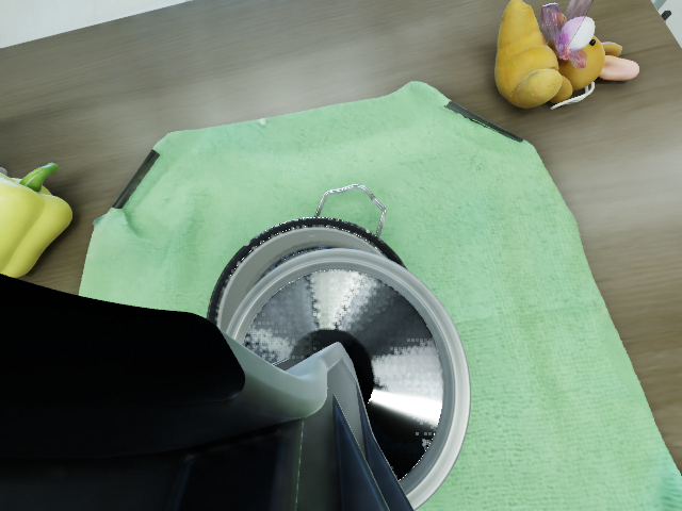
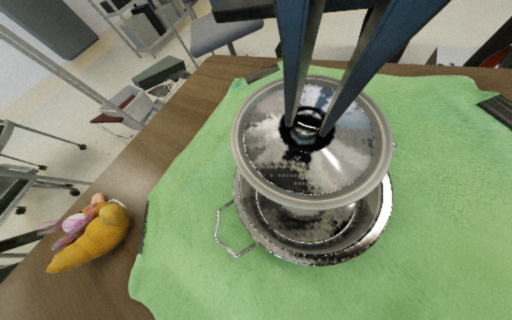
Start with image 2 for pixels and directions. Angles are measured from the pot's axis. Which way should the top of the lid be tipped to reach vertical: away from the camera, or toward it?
away

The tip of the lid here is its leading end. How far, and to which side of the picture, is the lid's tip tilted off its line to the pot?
9° to the left

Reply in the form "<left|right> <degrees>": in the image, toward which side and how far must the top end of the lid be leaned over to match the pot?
left 9

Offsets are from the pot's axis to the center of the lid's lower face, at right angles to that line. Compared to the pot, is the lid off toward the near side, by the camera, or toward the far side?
Toward the far side, 25 mm.

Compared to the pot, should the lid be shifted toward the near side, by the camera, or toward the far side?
Toward the near side, 25 mm.

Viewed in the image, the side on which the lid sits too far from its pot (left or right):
Right

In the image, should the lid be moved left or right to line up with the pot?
Left
